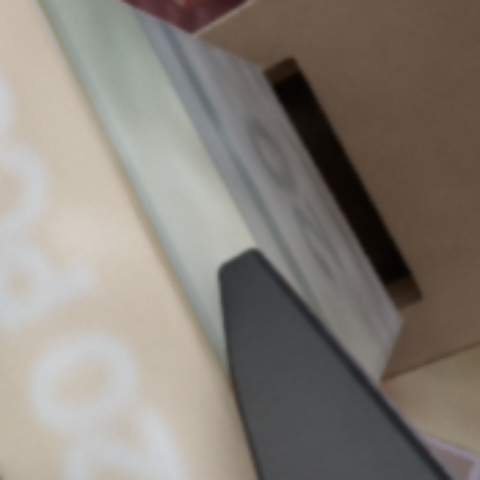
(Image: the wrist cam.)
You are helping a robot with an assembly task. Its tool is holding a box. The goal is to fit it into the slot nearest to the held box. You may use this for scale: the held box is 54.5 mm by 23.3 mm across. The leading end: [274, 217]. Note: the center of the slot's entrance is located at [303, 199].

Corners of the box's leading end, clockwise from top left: [162, 125], [259, 65], [405, 323], [291, 374]

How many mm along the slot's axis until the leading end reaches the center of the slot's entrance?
Can't tell exactly from nearly end-on: about 5 to 21 mm. A look from the side would settle it.

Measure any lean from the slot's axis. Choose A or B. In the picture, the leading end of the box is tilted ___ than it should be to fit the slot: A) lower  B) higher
A
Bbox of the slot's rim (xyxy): [193, 54, 425, 344]

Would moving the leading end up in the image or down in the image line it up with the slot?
Up

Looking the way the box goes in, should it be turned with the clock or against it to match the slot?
With it

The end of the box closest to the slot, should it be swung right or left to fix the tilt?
It should be swung left.

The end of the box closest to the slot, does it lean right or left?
It leans right.
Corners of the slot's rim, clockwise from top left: [193, 110], [292, 54], [425, 298], [314, 344]
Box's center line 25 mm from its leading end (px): [237, 227]
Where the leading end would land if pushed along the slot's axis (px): [287, 208]
